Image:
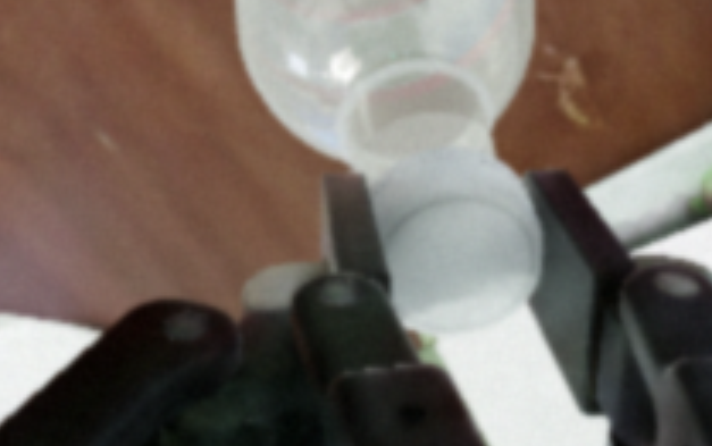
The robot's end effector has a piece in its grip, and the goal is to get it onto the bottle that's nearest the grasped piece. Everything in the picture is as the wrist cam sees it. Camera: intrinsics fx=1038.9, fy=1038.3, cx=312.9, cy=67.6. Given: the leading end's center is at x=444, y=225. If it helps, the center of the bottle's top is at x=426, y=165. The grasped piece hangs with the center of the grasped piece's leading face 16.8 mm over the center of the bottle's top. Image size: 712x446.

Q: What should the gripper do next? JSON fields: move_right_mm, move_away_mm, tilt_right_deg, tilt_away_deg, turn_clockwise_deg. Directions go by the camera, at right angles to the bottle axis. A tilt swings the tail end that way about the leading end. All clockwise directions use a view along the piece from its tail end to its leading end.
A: {"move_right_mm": -0.2, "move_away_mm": 2.0, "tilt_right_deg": -1, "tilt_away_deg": 14, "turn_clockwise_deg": 0}
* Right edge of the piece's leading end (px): x=530, y=201
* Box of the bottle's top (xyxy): [357, 110, 495, 215]
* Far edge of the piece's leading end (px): x=464, y=295
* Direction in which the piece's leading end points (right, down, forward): [-0.05, -0.39, 0.92]
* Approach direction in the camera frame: [-0.10, -0.59, 0.80]
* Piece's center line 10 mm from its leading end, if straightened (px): x=456, y=271
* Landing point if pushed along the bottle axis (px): x=424, y=157
